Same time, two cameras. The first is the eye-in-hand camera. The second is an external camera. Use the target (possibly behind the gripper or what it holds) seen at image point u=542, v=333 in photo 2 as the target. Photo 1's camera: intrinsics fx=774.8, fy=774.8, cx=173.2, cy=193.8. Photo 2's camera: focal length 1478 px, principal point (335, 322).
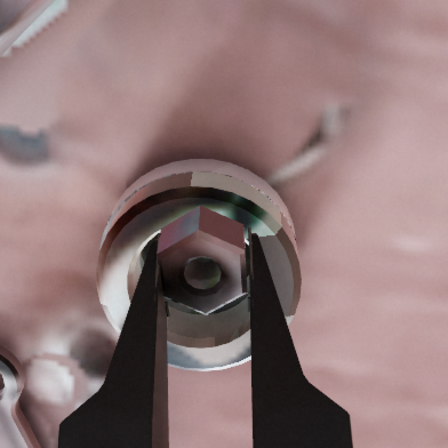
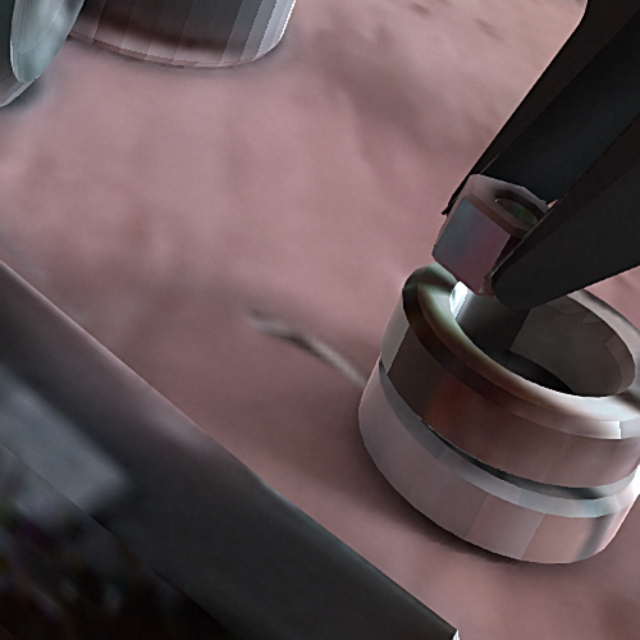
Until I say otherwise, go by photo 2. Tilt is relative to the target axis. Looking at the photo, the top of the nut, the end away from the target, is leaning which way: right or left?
right

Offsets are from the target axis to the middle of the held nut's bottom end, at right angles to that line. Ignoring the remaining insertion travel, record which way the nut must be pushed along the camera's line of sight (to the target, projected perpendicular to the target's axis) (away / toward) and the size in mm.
Away, 4.6 mm

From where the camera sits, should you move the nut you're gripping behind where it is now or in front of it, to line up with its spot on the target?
Behind

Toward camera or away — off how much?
4.6 mm toward the camera.

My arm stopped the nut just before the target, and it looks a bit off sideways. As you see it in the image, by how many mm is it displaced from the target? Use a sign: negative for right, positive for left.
+10.4 mm

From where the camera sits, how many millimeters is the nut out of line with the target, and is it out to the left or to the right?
10.4 mm, to the left

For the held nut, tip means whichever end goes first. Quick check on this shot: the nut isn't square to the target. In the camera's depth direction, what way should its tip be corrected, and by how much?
Away from the camera, 4°

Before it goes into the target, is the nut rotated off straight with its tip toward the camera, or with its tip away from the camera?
It's rotated with its tip toward the camera.
